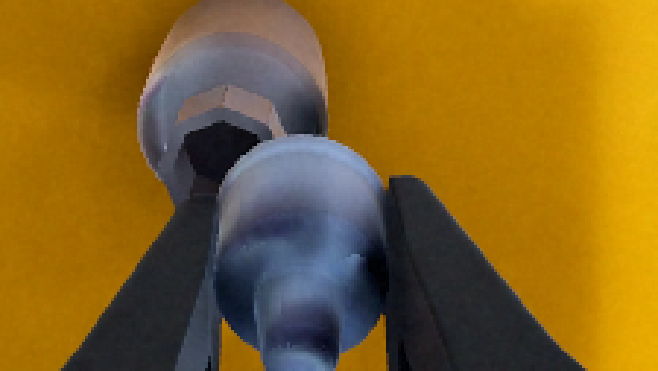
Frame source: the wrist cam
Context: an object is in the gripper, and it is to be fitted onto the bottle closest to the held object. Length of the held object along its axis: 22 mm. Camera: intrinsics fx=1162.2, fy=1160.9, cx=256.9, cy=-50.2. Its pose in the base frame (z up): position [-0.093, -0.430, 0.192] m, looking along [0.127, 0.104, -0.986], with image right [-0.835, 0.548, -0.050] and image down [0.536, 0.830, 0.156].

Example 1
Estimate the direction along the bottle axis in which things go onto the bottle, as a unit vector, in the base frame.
[0.00, 0.00, -1.00]

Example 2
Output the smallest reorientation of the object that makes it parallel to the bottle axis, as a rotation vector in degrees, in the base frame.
[10, -6, 0]

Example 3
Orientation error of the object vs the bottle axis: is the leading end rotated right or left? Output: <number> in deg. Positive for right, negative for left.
-1.5

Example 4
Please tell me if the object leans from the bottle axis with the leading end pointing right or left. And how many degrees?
Left, 1.5°

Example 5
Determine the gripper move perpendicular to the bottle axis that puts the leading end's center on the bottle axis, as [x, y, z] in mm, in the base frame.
[5.2, -7.0, 0.0]

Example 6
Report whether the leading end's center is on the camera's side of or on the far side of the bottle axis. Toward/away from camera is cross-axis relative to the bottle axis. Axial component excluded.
Far side

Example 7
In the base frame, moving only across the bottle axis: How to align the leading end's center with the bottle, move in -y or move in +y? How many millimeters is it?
-y, 7.0 mm

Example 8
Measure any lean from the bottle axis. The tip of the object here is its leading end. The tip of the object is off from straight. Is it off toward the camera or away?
toward

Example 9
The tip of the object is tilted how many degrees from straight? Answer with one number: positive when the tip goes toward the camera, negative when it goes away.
+11.7°

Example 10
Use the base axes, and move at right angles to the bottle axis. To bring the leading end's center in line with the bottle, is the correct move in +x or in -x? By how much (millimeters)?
+x, 5.2 mm

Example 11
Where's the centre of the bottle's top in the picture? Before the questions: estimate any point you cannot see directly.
[222, 168]

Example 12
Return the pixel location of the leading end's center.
[304, 209]

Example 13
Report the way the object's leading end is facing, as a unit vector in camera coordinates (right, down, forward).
[0.05, -0.35, 0.93]

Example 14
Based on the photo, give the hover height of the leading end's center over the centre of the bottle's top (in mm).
3.1 mm

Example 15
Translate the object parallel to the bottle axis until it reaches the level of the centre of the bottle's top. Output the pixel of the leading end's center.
[304, 198]

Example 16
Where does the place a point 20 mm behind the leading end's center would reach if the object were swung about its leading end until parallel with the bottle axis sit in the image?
[301, 304]
